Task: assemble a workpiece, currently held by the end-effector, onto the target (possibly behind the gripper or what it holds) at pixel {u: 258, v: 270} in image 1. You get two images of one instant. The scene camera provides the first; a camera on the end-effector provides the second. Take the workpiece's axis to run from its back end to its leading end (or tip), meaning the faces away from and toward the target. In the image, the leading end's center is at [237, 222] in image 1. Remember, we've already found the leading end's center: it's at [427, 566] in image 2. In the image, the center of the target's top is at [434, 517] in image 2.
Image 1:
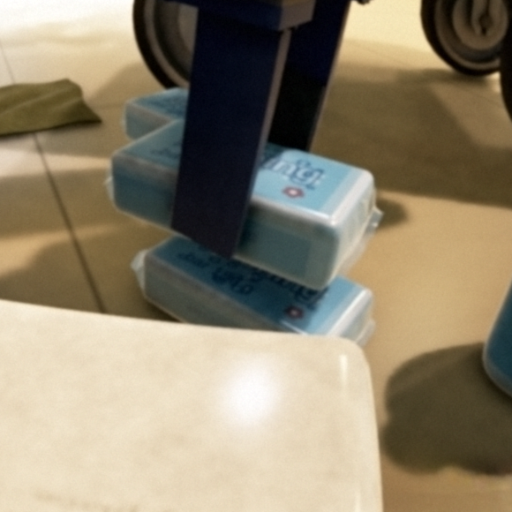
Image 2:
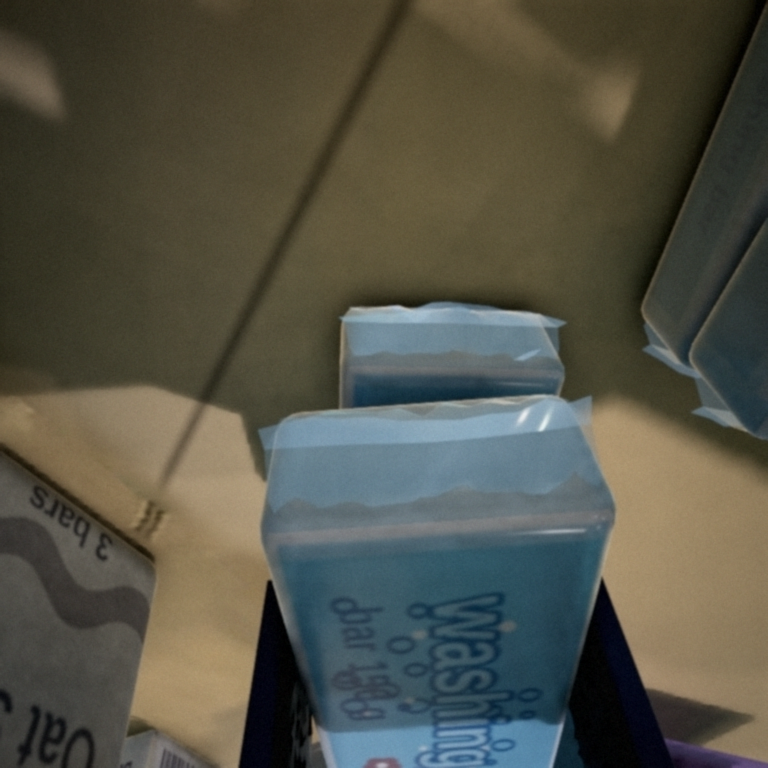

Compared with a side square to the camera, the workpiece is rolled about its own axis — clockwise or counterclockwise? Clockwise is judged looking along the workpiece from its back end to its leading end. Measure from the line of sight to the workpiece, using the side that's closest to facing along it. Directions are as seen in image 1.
clockwise
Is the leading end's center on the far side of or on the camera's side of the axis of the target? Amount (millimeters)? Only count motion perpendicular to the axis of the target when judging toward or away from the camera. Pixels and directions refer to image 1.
far side, 0.6 mm
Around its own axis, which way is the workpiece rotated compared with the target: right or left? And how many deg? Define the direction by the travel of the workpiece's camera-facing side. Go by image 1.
right, 7°
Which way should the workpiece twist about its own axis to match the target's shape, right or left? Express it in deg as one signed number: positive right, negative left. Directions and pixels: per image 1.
-7
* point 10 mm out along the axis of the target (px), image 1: [261, 252]
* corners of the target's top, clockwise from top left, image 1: [143, 251], [208, 212], [374, 289], [323, 351]
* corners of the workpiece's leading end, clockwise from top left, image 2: [282, 408], [561, 388], [520, 669], [341, 681]
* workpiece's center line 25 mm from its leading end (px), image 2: [440, 679]
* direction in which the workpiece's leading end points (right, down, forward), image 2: [-0.04, -0.59, 0.81]
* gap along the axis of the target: 22.9 mm
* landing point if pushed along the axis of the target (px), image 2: [418, 490]
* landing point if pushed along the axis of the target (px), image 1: [232, 266]
